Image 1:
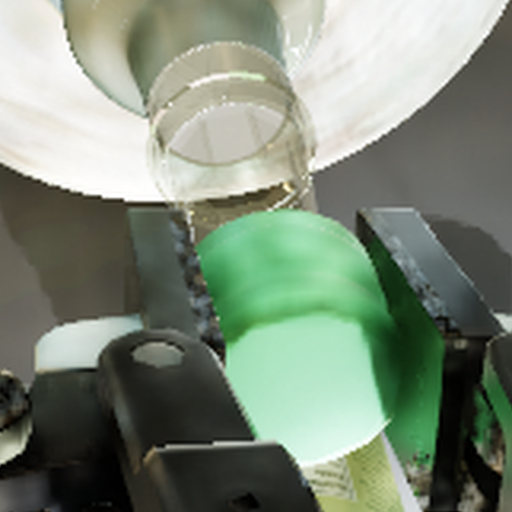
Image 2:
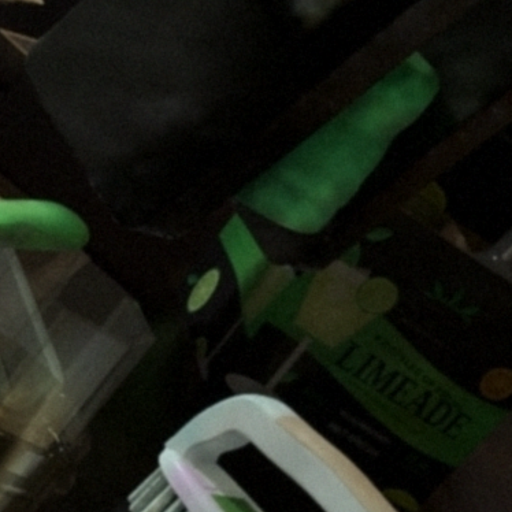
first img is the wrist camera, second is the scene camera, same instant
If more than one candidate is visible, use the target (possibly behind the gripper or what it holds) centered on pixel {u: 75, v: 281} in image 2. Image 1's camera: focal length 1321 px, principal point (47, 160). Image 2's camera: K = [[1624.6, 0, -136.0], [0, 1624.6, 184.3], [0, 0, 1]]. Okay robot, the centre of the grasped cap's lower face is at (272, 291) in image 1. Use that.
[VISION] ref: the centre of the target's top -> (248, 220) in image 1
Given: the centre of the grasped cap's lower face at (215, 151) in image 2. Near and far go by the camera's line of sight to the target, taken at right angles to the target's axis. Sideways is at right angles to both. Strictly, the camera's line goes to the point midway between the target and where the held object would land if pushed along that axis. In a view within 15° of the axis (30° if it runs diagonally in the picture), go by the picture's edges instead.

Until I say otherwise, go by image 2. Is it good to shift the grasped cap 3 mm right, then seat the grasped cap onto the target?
No. That move goes the wrong way. Move the grasped cap 3 mm left. Then push it straight on.
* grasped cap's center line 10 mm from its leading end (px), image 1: (287, 343)
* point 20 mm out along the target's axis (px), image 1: (272, 312)
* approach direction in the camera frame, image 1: [-0.02, -0.54, 0.84]
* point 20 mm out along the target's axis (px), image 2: (193, 130)
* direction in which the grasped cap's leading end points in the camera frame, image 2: [-0.55, 0.76, 0.33]
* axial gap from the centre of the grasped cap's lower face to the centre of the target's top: 20 mm
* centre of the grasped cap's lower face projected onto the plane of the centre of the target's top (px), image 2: (96, 302)
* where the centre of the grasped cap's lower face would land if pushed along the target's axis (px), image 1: (249, 200)
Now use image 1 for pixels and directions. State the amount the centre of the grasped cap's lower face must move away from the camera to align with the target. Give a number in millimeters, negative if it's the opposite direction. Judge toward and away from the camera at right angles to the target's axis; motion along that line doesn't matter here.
3
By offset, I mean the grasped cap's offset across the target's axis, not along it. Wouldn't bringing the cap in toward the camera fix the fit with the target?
No
